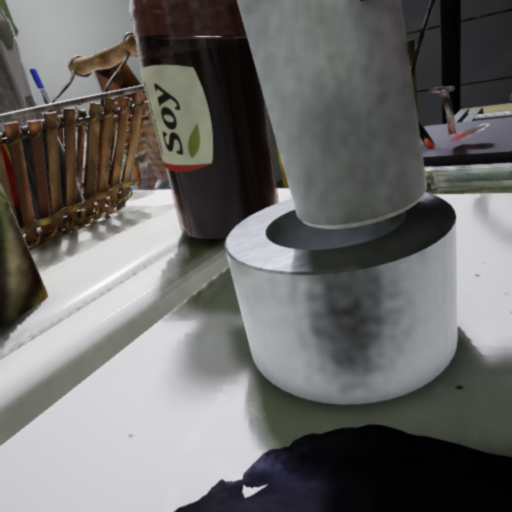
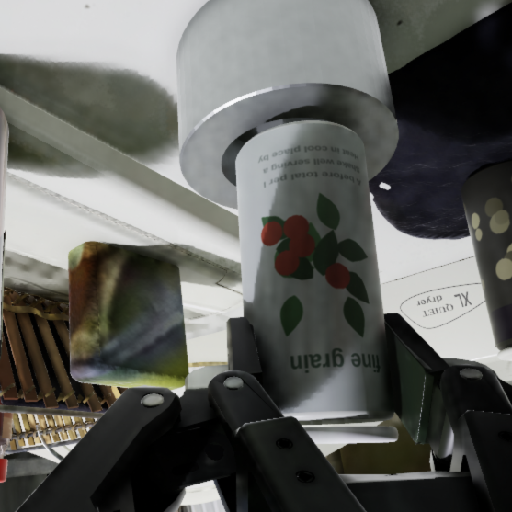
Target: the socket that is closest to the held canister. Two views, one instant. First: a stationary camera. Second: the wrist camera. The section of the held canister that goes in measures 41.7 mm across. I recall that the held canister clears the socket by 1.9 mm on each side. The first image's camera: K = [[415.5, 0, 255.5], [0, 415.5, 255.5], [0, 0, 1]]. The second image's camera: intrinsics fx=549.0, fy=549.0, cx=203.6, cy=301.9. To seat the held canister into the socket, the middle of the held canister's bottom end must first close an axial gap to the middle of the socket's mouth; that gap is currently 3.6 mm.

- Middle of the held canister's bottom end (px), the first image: [360, 204]
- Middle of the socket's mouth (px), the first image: [332, 220]
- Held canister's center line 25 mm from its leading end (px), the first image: [344, 129]
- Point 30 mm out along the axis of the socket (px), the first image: [320, 129]
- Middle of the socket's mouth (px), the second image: [286, 160]
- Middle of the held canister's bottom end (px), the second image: [298, 152]
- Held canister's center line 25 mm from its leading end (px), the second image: [303, 224]
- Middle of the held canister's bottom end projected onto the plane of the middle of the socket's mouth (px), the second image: [297, 143]
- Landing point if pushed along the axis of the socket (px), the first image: [361, 214]
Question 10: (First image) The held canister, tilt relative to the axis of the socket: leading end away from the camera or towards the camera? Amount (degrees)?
1° away
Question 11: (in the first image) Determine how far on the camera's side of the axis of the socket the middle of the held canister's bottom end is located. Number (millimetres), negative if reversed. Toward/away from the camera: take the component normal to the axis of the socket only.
-2.0
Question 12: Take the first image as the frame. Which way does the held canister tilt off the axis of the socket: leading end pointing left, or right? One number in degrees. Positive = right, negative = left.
+6
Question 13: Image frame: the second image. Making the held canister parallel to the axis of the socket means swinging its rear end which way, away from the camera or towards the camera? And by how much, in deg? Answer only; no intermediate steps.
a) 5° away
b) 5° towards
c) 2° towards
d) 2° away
b
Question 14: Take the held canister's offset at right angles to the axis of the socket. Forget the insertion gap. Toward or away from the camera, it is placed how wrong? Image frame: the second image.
Too much toward the camera
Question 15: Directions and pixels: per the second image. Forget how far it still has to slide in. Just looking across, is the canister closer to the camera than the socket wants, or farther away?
closer
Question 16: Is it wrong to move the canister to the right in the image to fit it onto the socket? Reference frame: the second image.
Yes
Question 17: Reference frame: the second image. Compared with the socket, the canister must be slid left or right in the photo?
Left
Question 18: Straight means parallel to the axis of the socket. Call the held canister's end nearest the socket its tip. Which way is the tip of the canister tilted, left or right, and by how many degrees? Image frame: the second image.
Right, 3 degrees
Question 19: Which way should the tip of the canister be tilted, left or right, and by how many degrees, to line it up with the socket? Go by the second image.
Left, 3 degrees
